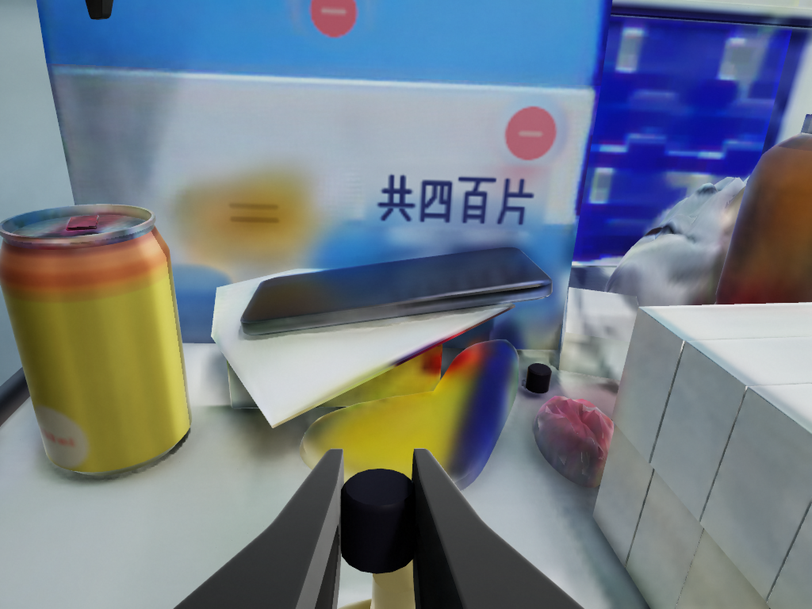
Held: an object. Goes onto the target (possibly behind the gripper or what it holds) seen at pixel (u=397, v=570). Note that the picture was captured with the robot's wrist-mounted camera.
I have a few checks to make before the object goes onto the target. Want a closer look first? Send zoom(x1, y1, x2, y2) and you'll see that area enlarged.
zoom(260, 429, 440, 609)
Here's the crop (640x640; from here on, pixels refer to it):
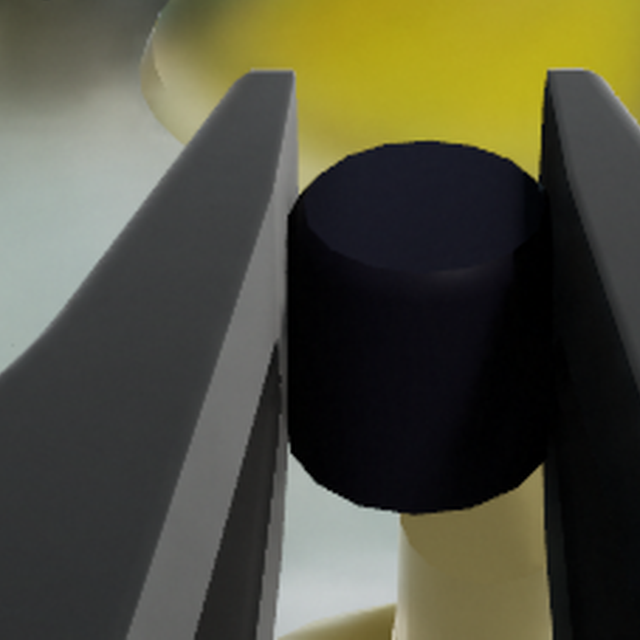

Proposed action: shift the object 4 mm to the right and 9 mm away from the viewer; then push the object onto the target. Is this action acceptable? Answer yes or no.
No. Tilt the object's rear end 10 deg toward the viewer, pivoting on its leading end. Then make that move, and slide it straight on.
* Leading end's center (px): (421, 427)
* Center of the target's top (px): (488, 504)
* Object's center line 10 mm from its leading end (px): (423, 268)
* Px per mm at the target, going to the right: 15.7
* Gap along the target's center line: 16 mm
